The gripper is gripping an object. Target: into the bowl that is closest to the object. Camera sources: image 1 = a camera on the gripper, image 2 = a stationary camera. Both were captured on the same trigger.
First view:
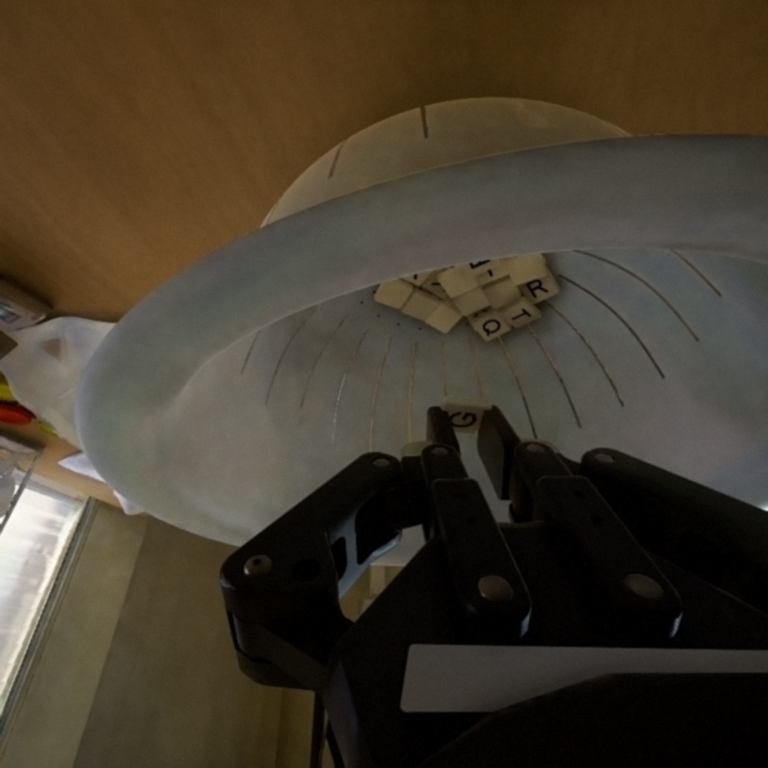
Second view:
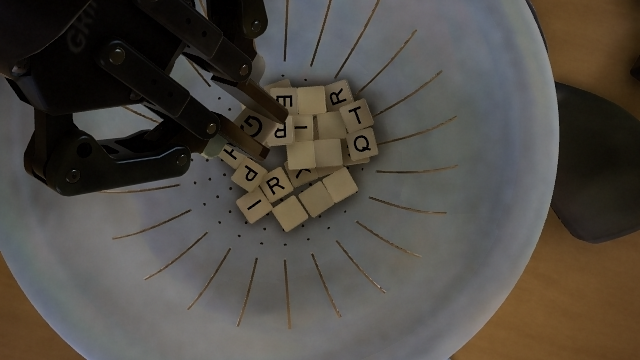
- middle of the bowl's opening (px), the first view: [459, 368]
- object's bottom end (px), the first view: [460, 410]
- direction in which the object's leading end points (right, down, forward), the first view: [-0.01, -0.76, 0.65]
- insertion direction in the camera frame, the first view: [-0.01, -0.83, 0.56]
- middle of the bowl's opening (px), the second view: [277, 140]
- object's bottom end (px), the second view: [253, 129]
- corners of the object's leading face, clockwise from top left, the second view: [251, 104], [279, 127], [254, 155], [226, 132]
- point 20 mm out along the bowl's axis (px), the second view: [276, 134]
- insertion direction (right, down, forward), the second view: [-0.05, 0.09, 0.99]
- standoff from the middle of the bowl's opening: 29.9 mm
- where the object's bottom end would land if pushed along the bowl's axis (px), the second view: [256, 139]
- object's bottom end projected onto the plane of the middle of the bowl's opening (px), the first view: [453, 354]
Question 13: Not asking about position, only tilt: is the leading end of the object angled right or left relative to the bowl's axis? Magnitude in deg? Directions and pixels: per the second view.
5.4° right
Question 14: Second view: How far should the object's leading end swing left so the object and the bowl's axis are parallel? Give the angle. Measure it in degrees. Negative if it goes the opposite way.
5.4
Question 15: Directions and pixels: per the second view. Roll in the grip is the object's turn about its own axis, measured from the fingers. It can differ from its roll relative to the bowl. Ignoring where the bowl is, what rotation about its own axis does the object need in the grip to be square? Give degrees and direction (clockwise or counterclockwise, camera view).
12.2° counterclockwise
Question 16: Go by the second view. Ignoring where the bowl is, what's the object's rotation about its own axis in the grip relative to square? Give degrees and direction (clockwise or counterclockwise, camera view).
12.2° clockwise
